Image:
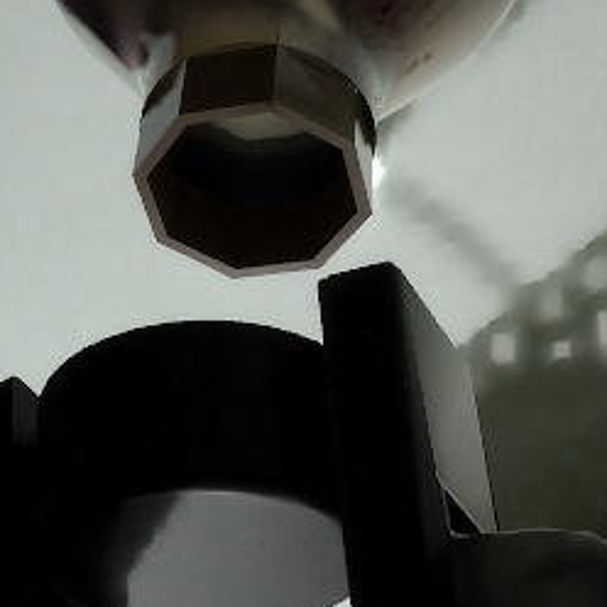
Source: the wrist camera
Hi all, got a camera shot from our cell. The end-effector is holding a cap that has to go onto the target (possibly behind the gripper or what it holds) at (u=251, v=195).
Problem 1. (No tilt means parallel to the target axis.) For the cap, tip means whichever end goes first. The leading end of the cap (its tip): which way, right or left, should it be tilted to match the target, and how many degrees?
Right, 7°
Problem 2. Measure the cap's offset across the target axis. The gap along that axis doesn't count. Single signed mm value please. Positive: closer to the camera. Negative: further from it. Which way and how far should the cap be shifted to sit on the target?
2.4
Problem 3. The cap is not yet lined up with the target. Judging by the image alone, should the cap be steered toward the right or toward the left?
Toward the right
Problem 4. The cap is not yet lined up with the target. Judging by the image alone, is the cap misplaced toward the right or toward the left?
Toward the left
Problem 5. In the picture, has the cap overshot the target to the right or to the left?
It has overshot to the left.
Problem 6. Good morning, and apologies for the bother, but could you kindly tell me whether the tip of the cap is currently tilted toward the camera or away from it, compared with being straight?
Toward
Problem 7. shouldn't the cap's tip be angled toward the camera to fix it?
no
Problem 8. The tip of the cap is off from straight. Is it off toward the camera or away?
toward
